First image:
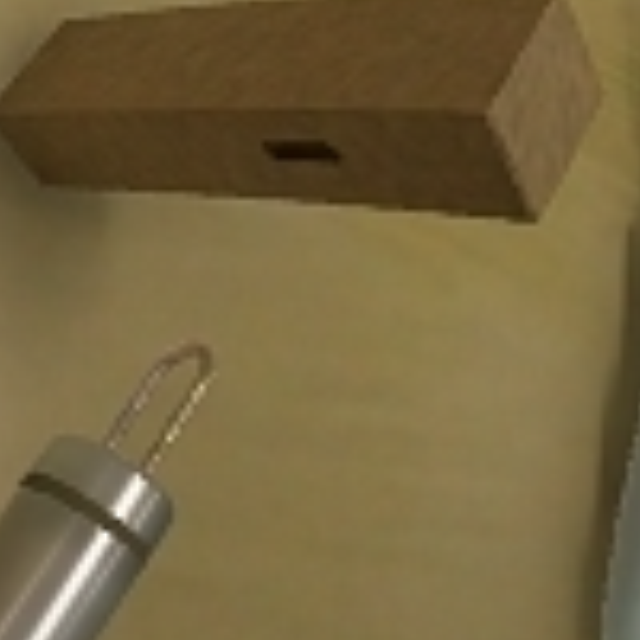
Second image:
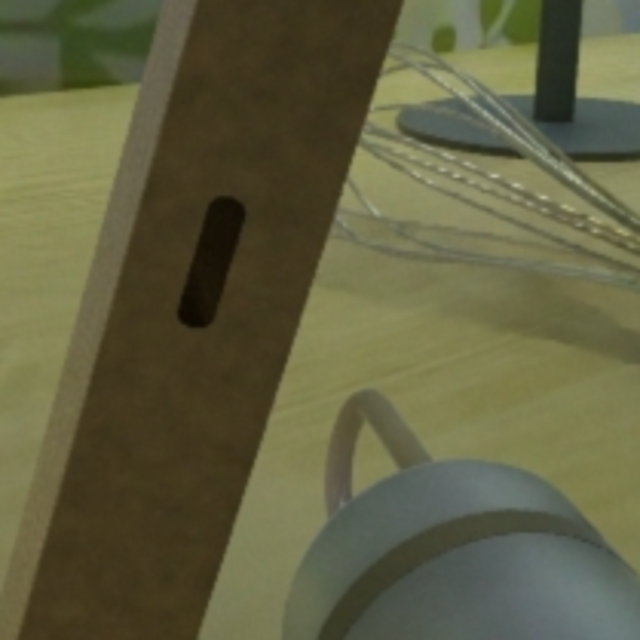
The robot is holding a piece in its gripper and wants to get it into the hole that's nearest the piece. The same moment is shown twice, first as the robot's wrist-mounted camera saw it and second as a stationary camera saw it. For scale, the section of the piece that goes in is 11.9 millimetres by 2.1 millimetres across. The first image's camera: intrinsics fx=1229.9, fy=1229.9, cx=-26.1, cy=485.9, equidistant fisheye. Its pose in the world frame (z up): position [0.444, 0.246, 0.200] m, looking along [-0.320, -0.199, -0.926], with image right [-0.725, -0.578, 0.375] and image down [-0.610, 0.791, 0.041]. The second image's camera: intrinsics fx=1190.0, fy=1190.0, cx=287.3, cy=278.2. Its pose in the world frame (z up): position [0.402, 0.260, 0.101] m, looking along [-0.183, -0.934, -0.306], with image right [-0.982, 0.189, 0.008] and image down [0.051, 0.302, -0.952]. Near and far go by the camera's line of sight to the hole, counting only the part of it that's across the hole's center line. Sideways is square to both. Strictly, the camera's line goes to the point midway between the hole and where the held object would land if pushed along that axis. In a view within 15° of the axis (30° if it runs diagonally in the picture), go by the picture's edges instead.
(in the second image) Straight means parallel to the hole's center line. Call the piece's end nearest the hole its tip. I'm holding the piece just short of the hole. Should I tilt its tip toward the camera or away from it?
Away from the camera.
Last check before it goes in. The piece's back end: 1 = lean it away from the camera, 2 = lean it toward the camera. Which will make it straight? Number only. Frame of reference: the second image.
2
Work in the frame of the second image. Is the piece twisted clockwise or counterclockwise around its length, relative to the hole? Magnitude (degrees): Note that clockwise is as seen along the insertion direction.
5.9° counterclockwise
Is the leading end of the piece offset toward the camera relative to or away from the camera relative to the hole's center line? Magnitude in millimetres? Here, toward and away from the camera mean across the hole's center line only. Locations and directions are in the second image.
7 mm away
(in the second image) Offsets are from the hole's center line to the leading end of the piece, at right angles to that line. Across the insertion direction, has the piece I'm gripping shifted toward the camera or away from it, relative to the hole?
It has shifted away from the camera.
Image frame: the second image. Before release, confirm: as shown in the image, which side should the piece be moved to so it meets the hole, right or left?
Left
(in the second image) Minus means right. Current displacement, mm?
-3 mm
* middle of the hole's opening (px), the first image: (301,152)
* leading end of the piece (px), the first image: (200,344)
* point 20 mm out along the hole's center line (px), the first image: (229,257)
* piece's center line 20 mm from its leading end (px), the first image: (120,466)
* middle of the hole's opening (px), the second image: (211,263)
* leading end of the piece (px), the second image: (339,435)
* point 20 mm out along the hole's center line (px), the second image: (243,336)
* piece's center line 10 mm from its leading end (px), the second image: (379,502)
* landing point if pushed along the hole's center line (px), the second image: (269,305)
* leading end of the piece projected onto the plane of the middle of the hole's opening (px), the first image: (307,186)
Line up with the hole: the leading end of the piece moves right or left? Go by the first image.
left
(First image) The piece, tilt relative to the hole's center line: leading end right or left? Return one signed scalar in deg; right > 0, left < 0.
-1.4
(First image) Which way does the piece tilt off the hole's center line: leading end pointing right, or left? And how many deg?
1.4° left
